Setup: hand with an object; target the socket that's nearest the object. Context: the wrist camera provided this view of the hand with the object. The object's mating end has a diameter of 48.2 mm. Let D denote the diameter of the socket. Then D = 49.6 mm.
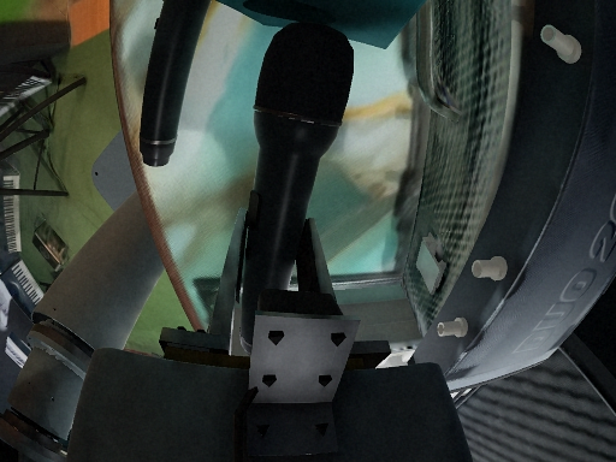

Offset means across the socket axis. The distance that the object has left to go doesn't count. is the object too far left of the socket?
no
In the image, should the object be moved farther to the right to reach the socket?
No
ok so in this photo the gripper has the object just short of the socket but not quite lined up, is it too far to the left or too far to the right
too far to the right
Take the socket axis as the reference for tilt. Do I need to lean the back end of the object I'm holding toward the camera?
No.
